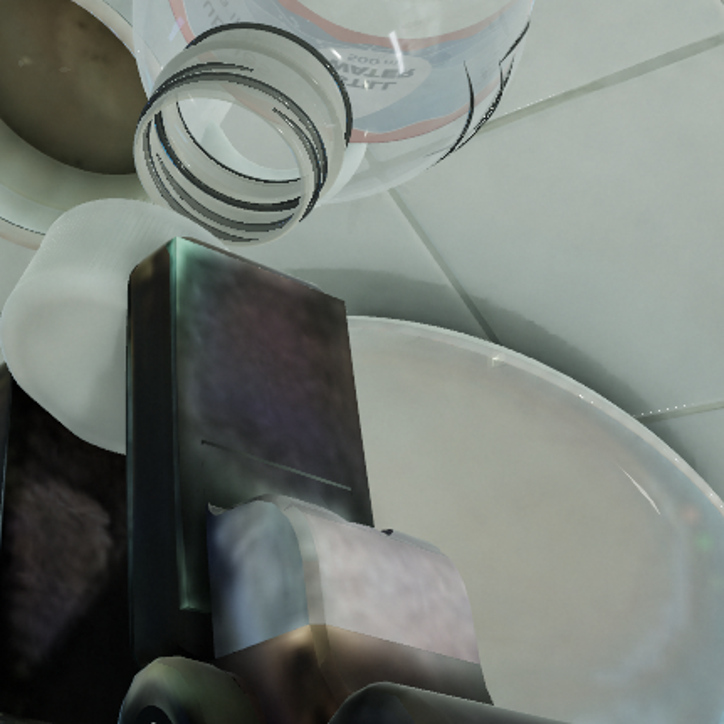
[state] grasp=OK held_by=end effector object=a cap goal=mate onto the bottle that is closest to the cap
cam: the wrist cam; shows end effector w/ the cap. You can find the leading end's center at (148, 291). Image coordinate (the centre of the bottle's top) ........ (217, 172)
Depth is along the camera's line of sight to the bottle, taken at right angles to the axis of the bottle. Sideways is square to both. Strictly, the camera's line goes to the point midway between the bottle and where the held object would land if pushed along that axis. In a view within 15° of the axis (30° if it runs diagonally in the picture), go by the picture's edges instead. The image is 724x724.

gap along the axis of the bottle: 26 mm
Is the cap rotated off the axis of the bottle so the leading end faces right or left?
left
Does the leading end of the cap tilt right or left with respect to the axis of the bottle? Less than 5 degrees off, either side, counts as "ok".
ok
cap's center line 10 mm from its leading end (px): (115, 354)
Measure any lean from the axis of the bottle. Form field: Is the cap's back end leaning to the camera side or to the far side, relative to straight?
The back end leans 2° to the far side.
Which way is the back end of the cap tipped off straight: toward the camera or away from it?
The back end is tipped away from the camera.
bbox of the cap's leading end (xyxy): [42, 197, 262, 378]
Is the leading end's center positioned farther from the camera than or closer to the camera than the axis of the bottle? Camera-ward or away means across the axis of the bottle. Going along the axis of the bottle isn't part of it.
closer
